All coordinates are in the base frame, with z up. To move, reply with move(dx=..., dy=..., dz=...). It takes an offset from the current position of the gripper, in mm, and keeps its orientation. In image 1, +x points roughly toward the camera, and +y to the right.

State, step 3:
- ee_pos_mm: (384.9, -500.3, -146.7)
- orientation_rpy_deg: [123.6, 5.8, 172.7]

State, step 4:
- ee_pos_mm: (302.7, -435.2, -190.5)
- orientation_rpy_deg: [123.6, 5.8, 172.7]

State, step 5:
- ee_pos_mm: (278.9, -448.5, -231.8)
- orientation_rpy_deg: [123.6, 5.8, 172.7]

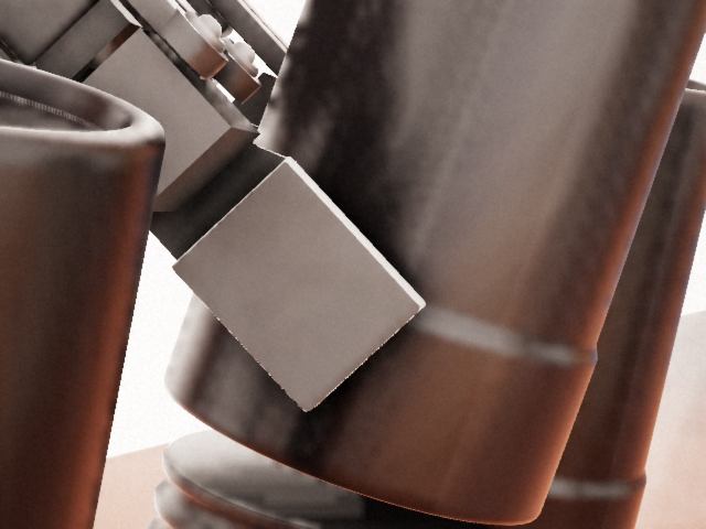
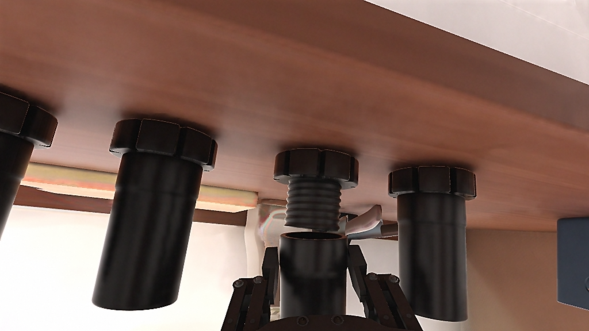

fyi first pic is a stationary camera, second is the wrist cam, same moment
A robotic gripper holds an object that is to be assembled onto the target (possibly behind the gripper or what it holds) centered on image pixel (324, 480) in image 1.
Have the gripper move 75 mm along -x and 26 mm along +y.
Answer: move(dx=-75.0, dy=26.0, dz=0.0)
